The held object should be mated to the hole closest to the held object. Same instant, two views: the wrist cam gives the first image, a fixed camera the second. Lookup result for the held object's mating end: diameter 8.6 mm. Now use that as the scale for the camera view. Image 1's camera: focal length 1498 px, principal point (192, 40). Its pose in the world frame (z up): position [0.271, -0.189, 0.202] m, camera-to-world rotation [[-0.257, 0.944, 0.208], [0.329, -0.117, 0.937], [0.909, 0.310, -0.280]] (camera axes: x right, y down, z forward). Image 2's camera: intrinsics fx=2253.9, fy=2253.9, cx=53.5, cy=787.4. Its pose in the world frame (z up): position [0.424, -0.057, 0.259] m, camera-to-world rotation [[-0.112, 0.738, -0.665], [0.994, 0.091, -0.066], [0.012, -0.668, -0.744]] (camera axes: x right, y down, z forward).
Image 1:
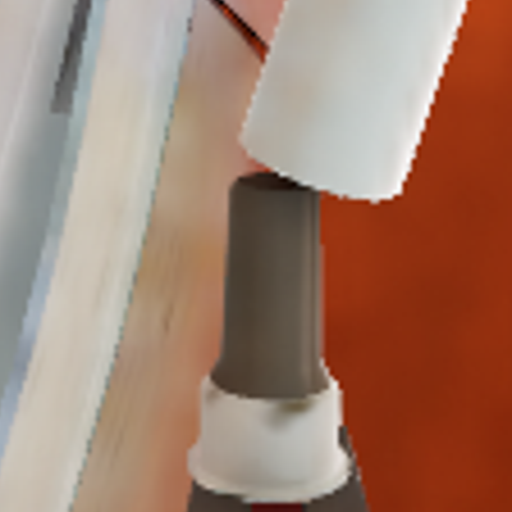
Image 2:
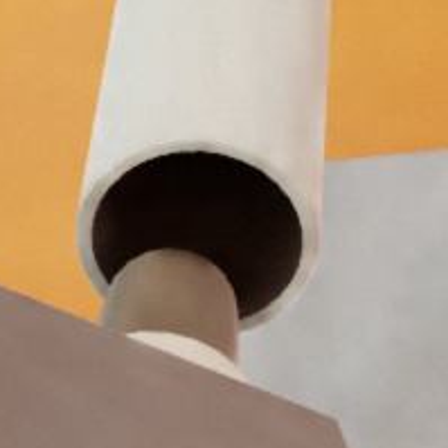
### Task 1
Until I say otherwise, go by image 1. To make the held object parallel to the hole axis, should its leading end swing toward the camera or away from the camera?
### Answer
toward

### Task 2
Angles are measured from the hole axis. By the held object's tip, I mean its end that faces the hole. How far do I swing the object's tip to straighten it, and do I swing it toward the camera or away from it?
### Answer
3°, toward the camera

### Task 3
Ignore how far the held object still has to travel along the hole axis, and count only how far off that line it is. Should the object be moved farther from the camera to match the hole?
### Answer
Yes

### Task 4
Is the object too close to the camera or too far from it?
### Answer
Too close

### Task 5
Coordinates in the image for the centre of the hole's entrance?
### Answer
(319, 164)

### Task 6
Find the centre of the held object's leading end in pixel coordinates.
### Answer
(275, 180)

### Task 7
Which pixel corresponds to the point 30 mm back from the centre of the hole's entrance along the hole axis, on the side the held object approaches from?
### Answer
(223, 454)

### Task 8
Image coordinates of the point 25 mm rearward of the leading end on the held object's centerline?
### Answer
(268, 443)

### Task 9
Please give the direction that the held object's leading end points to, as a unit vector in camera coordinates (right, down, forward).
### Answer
[0.02, -0.99, -0.14]

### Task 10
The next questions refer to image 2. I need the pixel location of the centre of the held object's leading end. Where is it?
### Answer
(170, 309)

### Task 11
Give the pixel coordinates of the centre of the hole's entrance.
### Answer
(196, 244)

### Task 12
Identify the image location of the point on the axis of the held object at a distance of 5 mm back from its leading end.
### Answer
(166, 340)

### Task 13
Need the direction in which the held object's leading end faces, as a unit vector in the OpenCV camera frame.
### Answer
[0.10, -0.55, 0.83]

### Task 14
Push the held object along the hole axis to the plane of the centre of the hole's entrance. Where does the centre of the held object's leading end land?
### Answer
(174, 284)

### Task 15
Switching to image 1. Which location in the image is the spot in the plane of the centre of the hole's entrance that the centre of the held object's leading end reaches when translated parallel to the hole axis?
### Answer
(283, 154)
